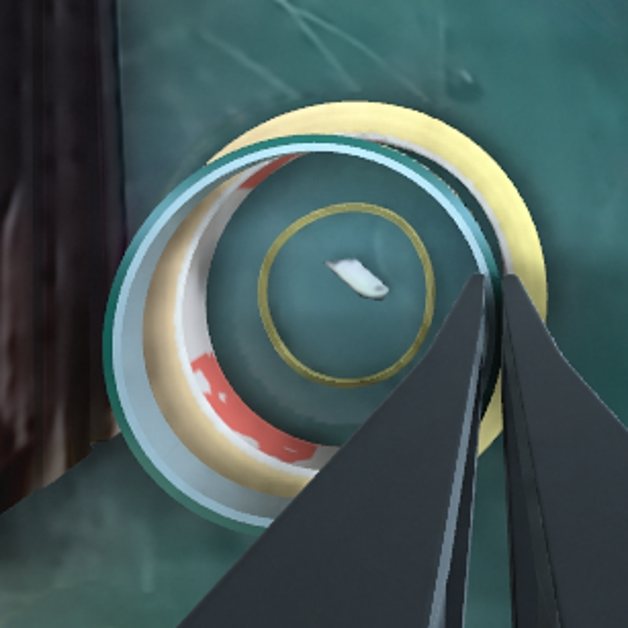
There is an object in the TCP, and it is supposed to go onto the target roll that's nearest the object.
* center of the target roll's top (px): (349, 298)
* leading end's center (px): (318, 319)
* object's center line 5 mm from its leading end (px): (311, 327)
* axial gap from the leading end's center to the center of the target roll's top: 5 mm
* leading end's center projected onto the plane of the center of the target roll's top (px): (324, 314)
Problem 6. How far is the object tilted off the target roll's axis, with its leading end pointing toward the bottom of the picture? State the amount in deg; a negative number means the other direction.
-3
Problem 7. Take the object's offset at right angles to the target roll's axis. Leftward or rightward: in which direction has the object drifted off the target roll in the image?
Leftward
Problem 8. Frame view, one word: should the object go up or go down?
up
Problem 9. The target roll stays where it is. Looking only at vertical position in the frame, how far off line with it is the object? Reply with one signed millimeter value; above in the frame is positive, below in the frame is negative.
-3 mm
